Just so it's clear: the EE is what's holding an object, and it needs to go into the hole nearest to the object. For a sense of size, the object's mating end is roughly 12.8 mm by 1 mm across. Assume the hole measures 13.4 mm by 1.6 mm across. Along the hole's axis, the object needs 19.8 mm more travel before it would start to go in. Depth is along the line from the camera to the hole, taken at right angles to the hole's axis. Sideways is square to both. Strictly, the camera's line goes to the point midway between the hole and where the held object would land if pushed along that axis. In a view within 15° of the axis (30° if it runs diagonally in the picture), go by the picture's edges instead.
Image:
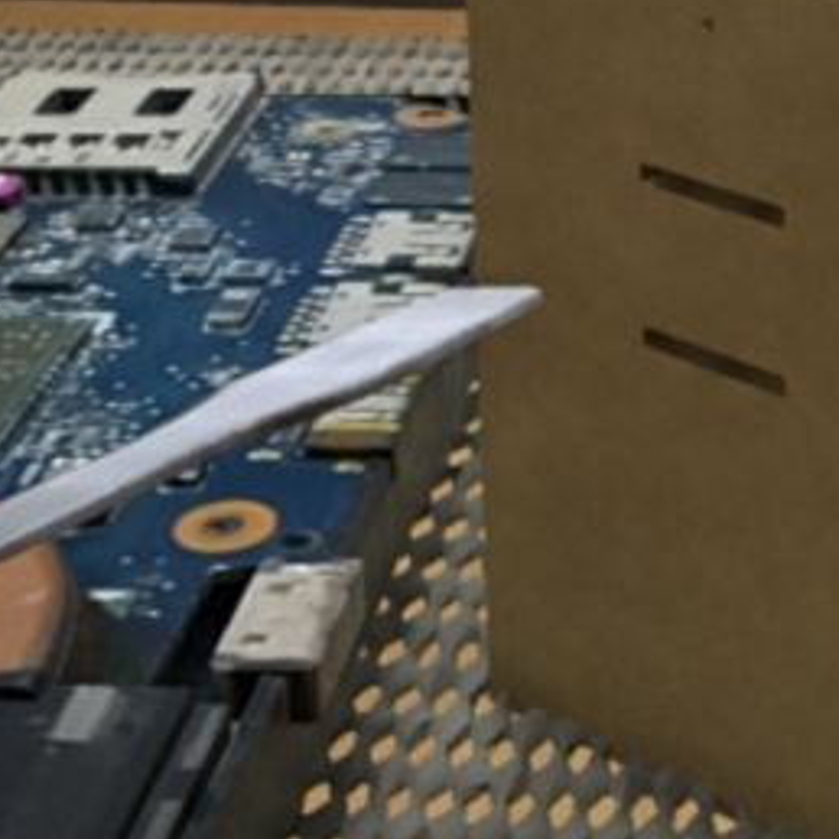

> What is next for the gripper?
Twist the object 18 deg clockwise, as seen from its rear end. Shift the object 0.5 mm toward the camera. Then slide it straight in.
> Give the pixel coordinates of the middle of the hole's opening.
(710, 194)
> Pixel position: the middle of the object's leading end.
(504, 290)
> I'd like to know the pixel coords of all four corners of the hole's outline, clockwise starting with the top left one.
(639, 161), (785, 207), (785, 229), (639, 182)
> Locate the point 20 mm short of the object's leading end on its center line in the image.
(266, 405)
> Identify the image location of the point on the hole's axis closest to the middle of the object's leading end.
(511, 291)
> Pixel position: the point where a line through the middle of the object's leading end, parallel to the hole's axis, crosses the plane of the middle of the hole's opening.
(704, 194)
